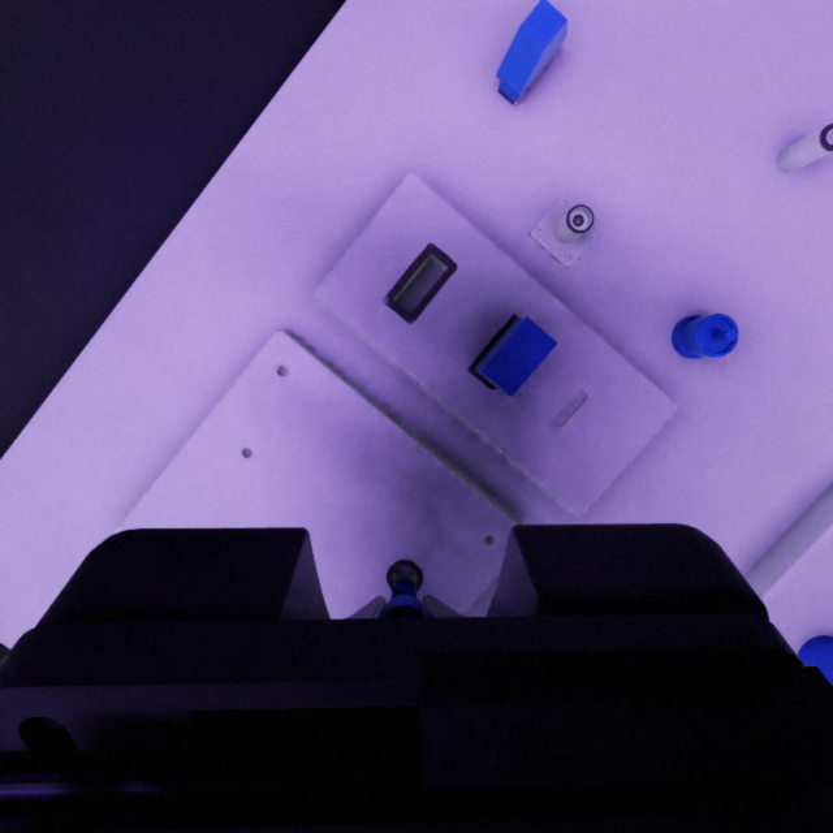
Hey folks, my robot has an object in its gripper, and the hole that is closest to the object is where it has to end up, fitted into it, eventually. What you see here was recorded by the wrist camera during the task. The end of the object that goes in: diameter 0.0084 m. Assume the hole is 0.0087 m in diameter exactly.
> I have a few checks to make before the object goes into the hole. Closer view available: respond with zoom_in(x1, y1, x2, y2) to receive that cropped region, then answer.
zoom_in(330, 510, 470, 650)
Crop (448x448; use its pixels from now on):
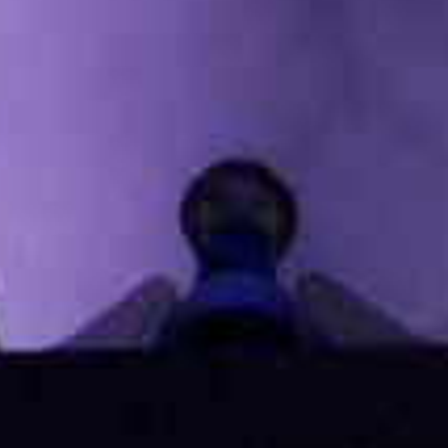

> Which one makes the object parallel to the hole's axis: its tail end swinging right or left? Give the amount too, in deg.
Left, 1.3°

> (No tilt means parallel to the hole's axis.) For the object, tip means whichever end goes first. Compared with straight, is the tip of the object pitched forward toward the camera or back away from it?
The tip is pitched back away from the camera.

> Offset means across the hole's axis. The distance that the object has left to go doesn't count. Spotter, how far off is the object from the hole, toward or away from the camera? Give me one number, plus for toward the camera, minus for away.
-3 mm

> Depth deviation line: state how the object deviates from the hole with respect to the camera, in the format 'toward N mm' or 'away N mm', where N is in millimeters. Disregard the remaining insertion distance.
away 3 mm

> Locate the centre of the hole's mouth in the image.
[238, 217]

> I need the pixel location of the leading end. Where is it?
[235, 253]

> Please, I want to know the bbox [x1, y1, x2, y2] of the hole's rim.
[197, 178, 279, 256]

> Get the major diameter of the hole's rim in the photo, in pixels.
82 px

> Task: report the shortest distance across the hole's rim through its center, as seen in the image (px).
77 px

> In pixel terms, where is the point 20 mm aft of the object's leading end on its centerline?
[236, 336]

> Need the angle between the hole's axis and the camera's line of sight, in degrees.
24.6°

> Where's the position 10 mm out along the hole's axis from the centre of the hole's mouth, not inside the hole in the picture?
[236, 260]

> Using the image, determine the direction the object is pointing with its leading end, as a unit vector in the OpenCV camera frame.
[-0.03, -0.05, 1.00]

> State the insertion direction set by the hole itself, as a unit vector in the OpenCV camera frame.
[0.00, -0.12, 0.99]

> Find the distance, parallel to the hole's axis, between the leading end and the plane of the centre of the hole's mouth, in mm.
3 mm

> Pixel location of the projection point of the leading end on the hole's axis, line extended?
[238, 228]

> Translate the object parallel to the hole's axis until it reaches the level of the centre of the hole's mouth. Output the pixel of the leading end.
[236, 242]

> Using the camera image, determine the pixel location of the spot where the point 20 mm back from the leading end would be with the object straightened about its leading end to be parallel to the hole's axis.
[230, 351]
